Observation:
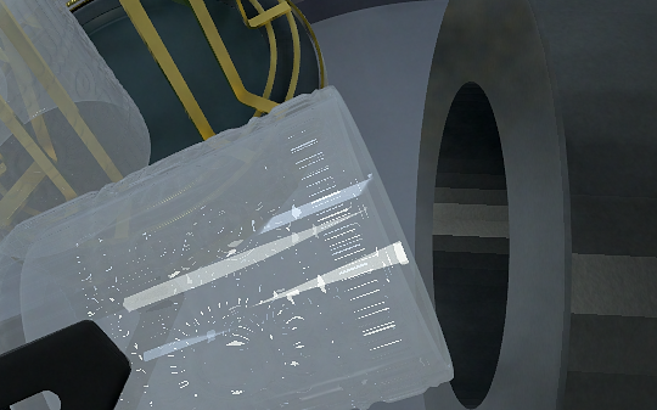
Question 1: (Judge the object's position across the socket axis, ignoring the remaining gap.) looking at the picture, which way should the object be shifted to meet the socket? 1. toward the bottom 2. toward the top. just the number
1

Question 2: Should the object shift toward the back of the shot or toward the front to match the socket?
Toward the back

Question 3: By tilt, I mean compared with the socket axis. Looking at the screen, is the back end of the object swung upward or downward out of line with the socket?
downward

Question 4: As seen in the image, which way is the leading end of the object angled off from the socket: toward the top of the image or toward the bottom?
top

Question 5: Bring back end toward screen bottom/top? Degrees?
Toward screen top, 23.5°

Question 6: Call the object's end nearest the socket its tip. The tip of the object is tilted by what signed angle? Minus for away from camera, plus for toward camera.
+4.8°

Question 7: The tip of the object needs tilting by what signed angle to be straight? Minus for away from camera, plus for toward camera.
-4.8°

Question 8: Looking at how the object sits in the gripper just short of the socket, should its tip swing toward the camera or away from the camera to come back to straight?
Its tip should swing 4.8° away from the camera.
